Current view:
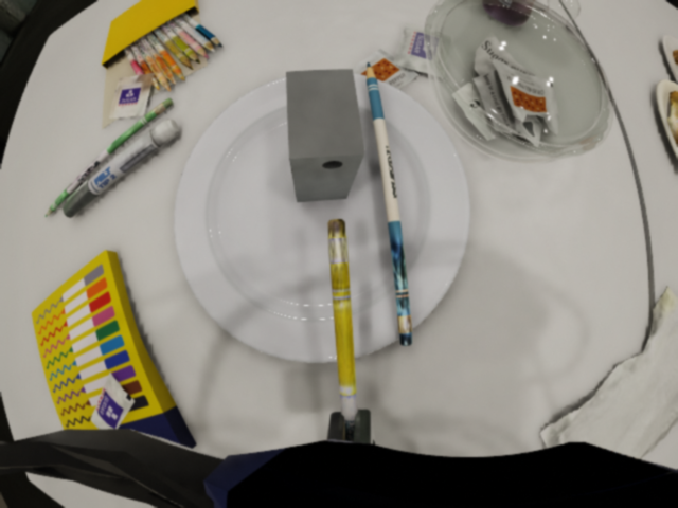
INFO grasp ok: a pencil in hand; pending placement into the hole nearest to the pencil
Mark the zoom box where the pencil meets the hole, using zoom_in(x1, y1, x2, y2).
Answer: zoom_in(240, 130, 470, 360)
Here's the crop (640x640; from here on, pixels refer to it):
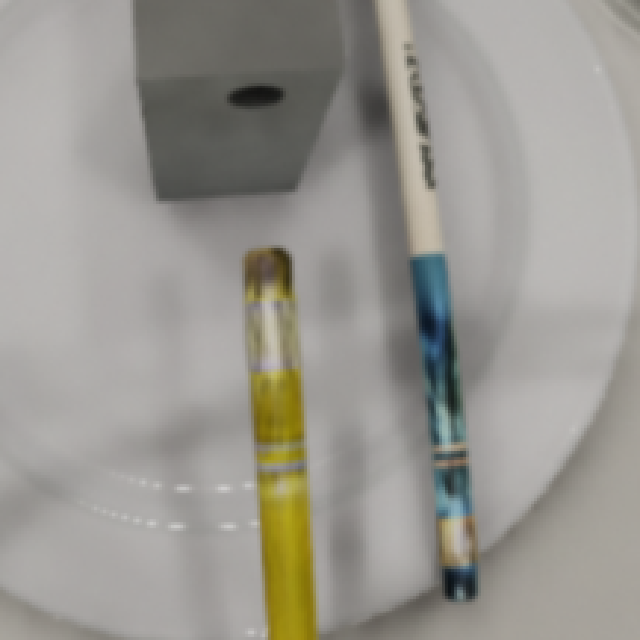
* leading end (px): [266, 250]
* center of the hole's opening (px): [256, 97]
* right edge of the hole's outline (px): [285, 94]
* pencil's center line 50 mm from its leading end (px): [290, 596]
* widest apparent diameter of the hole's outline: 58 px
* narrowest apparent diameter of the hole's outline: 22 px
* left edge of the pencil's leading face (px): [241, 251]
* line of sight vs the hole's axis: 68°
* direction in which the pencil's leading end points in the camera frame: [-0.07, -1.00, -0.02]
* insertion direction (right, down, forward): [-0.10, -0.99, 0.10]
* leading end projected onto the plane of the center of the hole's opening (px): [250, 84]
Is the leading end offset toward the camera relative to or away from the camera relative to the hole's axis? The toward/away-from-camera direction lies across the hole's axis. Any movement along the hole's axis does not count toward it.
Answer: toward
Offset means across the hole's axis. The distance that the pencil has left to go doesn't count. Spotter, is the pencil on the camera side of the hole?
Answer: Yes
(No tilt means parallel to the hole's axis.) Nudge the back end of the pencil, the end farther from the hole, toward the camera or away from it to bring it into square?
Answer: Toward the camera
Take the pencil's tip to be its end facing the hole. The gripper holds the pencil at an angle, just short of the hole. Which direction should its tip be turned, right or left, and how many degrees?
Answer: Left, 2 degrees
